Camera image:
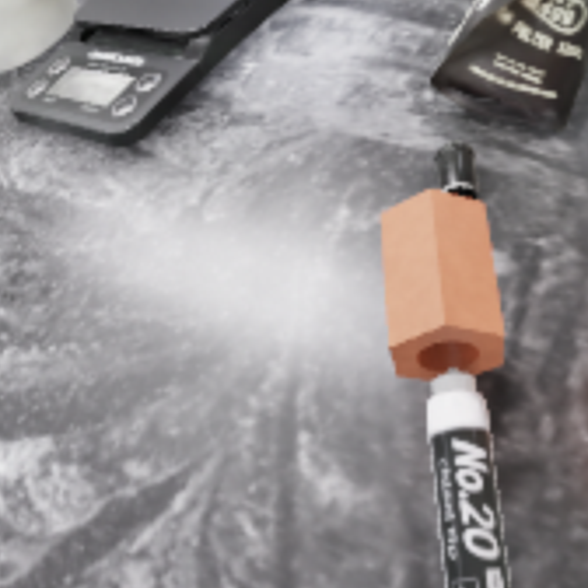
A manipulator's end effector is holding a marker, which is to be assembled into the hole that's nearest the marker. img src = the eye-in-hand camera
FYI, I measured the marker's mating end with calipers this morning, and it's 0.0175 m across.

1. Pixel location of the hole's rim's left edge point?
[416, 360]
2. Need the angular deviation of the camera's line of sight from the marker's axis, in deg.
67°
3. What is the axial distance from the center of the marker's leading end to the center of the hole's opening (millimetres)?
3.5 mm
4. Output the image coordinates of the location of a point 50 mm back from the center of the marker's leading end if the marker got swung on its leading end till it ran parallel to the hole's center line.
[470, 534]
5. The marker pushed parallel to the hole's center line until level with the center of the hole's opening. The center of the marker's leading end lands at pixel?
[450, 357]
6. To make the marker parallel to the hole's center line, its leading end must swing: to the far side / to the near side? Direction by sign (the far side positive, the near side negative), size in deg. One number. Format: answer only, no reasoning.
4
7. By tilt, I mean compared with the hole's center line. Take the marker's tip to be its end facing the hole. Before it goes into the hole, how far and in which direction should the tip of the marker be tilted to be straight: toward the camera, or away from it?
4° away from the camera
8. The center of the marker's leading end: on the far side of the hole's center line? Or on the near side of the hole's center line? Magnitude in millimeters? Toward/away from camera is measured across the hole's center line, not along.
Far side, 0.8 mm
